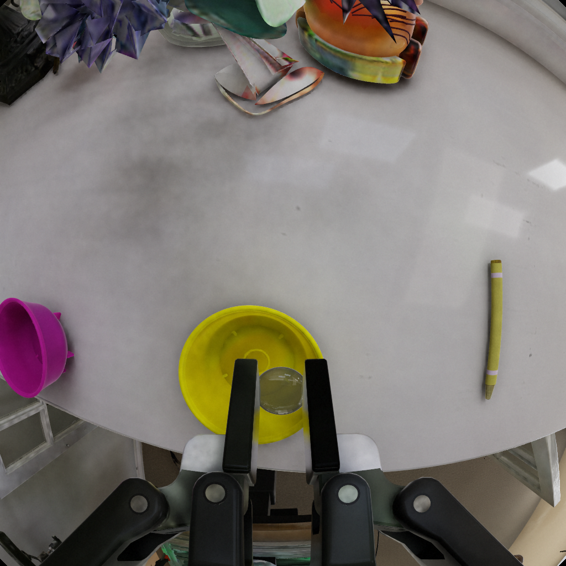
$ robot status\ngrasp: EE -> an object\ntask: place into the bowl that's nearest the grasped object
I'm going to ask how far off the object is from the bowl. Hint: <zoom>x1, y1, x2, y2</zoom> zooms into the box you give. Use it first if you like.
<zoom>50, 216, 400, 566</zoom>
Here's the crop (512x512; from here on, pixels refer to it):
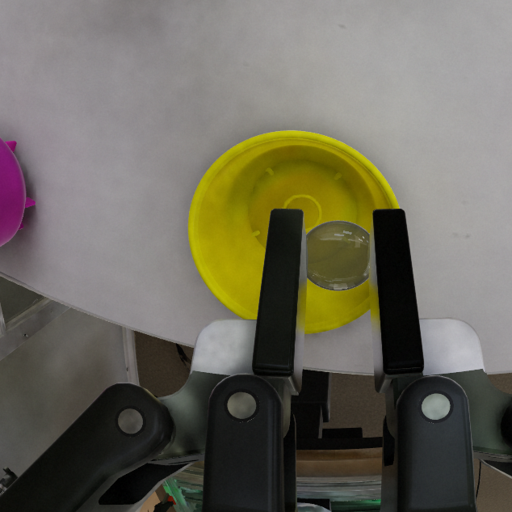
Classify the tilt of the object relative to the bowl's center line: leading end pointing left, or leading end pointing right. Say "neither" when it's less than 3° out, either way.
neither
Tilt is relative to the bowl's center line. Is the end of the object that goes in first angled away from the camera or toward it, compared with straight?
toward
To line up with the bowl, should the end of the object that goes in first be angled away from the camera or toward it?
away
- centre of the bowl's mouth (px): (292, 241)
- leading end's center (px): (338, 250)
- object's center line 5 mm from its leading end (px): (338, 260)
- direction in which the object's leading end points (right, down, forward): [-0.02, -0.14, 0.99]
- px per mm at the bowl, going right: 3.7
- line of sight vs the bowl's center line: 20°
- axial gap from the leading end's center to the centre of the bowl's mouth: 6.2 mm
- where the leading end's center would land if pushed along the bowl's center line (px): (337, 242)
